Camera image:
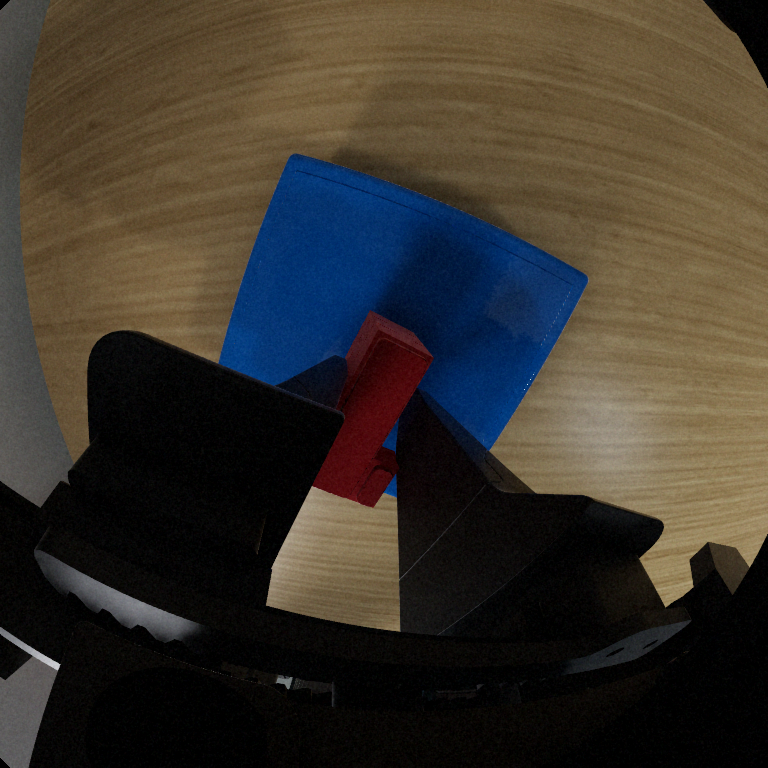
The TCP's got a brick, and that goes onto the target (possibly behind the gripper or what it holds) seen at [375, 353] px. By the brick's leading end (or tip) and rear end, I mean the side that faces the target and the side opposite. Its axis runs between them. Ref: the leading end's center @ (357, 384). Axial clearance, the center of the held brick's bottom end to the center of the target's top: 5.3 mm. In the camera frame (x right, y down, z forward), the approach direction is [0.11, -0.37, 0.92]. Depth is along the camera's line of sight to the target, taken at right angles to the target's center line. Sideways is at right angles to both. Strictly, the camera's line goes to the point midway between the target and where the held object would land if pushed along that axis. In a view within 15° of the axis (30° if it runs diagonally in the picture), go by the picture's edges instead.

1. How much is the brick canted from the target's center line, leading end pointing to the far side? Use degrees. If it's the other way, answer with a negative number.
6
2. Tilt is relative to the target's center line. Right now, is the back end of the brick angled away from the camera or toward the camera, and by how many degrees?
Toward the camera, 6 degrees
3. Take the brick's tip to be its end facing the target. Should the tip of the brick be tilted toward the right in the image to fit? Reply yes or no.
yes
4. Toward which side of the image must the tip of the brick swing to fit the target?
Right
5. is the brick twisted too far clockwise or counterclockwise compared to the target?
clockwise
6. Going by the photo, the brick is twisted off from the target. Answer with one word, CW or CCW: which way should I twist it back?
CCW
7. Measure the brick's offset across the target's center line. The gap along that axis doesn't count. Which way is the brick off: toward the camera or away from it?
Away from the camera, 10.8 mm.
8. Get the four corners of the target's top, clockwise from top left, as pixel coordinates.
(288, 145), (588, 280), (443, 519), (206, 416)
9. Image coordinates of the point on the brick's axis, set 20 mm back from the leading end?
(360, 409)
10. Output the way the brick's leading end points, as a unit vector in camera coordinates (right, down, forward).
[-0.11, -0.35, 0.93]
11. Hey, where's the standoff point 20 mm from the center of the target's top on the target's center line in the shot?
(365, 373)
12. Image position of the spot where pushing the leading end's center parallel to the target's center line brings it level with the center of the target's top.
(360, 378)
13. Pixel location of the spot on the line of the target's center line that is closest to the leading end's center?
(372, 358)
